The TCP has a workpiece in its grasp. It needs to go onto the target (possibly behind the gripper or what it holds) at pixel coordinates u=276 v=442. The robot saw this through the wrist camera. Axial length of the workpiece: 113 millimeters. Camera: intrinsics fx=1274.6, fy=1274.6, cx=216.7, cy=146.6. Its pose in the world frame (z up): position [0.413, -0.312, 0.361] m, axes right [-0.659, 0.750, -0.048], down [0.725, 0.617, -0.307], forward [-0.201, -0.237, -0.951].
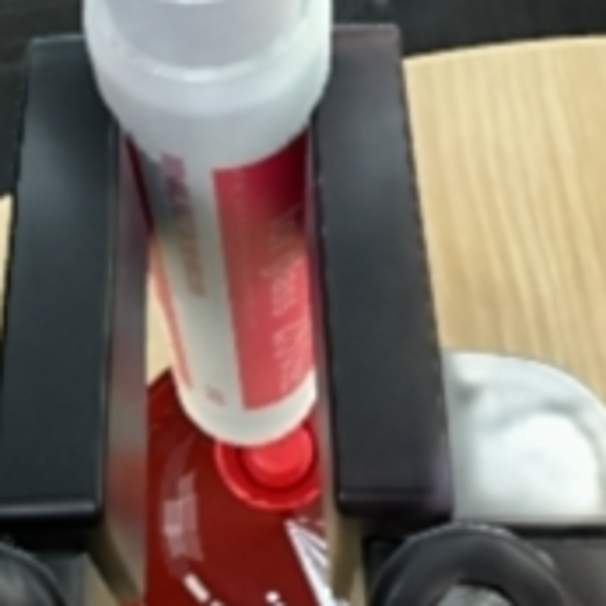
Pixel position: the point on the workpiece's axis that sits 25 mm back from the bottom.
[241, 315]

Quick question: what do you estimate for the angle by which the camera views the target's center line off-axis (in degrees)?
5

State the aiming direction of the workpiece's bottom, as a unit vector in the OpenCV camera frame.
[0.05, 0.44, 0.90]

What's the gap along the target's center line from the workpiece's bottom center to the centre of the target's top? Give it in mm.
Unclear when looking along the axis: about 22 to 42 mm. A side view would settle it.

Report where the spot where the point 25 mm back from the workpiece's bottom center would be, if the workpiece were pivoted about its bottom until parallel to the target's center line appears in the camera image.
[242, 347]

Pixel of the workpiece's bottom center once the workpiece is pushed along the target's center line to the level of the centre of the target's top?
[252, 401]

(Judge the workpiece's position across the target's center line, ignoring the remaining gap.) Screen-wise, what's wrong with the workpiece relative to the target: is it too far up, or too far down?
It's too far up on the screen.

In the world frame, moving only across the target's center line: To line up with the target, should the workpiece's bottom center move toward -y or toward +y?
+y

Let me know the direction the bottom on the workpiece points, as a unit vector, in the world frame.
[0.11, 0.10, -0.99]

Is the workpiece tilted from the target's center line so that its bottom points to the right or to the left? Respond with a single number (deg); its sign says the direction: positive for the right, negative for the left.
0

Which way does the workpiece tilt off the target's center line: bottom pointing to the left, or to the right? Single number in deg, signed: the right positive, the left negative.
0

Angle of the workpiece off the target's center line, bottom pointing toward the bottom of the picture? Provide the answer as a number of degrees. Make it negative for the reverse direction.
+8

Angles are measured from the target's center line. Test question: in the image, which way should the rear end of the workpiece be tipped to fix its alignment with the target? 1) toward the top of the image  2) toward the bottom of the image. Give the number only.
2

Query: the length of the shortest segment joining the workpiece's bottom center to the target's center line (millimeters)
7.0
